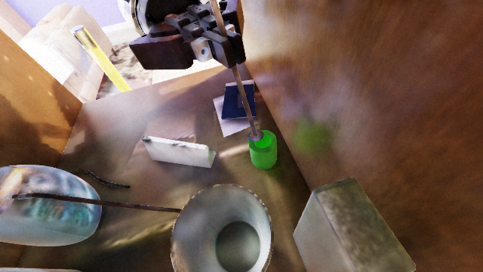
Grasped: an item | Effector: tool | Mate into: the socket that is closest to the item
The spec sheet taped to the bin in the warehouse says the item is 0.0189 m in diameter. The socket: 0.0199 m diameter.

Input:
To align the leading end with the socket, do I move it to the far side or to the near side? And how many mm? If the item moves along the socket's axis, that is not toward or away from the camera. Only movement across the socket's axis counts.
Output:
4.5 mm to the near side

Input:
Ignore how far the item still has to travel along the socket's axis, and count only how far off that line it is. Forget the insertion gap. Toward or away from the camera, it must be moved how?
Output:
Toward the camera

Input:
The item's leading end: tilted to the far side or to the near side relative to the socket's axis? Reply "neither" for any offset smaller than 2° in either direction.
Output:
Near side

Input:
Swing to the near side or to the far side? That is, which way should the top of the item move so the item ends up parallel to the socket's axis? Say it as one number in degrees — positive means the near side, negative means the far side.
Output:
11

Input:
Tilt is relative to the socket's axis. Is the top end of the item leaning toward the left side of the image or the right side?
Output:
Left side

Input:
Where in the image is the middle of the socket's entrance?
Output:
[262, 140]

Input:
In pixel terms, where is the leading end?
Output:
[255, 136]

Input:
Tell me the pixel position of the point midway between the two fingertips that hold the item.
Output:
[235, 52]

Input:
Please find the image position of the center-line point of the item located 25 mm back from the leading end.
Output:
[250, 119]

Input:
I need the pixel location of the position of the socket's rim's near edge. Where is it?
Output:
[263, 148]

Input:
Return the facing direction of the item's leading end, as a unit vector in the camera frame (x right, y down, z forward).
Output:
[0.27, 0.71, 0.65]

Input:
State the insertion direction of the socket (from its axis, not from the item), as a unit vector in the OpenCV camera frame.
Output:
[0.14, 0.59, 0.79]

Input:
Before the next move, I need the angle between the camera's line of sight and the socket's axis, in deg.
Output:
35

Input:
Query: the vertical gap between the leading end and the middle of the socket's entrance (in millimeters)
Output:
4.4

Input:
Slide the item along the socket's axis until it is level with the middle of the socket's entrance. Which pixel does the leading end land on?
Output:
[256, 138]
